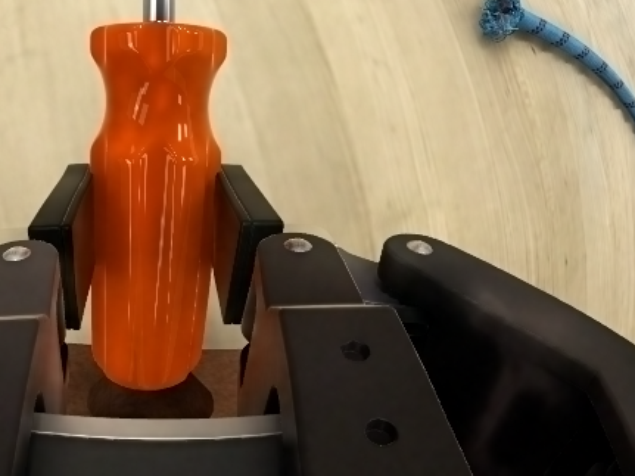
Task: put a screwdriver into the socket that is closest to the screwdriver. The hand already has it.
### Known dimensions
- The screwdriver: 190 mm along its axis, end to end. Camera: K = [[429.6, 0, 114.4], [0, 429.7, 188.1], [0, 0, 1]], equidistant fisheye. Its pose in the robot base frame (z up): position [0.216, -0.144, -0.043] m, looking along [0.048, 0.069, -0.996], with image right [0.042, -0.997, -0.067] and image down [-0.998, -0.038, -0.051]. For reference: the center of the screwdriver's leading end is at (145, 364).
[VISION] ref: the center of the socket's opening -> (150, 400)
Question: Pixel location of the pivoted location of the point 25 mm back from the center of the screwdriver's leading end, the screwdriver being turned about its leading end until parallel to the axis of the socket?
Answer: (151, 287)

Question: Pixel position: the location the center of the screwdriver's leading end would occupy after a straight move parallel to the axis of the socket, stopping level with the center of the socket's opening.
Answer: (144, 384)

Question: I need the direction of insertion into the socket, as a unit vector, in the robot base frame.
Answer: [-0.94, 0.00, -0.35]

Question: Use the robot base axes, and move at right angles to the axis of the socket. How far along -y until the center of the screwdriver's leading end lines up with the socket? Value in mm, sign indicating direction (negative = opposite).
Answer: 2.0

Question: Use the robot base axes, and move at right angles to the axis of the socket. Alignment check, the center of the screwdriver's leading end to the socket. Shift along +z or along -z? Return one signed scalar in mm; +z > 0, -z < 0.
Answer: 6.0

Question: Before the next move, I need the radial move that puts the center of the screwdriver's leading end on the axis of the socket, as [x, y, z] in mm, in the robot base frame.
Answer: [-2.2, -2.0, 6.0]

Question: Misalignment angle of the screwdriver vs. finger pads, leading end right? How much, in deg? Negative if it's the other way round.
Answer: -2

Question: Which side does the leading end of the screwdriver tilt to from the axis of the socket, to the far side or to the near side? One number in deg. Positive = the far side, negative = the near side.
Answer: -2

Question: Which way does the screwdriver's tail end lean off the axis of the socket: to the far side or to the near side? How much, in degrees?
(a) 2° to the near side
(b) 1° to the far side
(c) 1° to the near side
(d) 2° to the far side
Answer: d

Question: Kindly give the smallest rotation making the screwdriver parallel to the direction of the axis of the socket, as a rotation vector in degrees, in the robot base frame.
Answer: [0, -2, 0]

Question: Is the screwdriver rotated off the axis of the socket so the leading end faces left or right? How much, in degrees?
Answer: 0°

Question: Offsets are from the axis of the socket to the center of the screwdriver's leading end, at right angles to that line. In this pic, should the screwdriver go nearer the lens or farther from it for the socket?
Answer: Nearer
